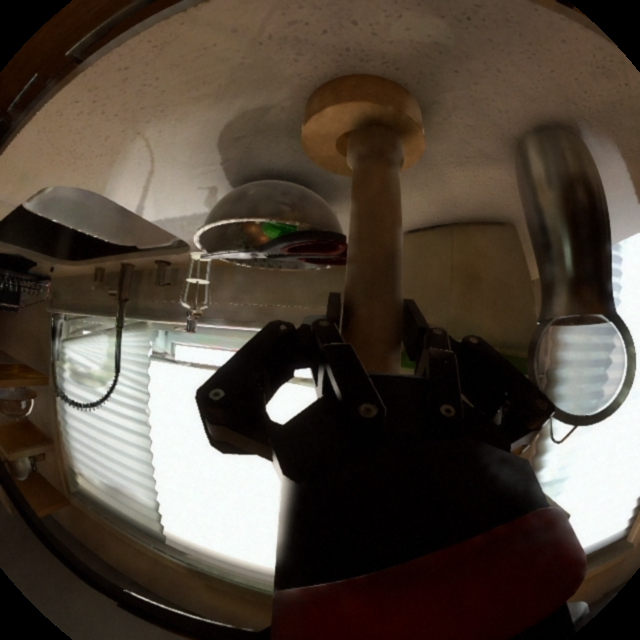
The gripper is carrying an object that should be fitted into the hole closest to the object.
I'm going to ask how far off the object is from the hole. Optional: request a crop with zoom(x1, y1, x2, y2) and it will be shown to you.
zoom(180, 30, 510, 360)
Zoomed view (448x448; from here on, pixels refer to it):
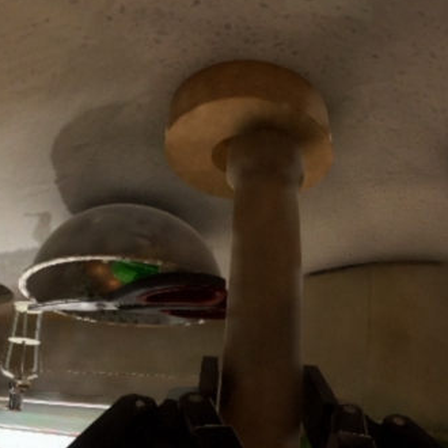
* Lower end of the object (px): (264, 152)
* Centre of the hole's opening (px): (248, 157)
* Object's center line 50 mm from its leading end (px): (265, 228)
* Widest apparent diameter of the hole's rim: 75 px
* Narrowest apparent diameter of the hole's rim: 44 px
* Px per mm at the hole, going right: 1.7
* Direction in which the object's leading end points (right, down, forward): [0.07, -1.00, 0.07]
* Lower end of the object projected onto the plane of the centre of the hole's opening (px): (264, 145)
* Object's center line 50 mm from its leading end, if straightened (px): (266, 228)
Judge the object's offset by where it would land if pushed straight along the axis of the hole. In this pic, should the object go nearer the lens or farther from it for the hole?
Farther
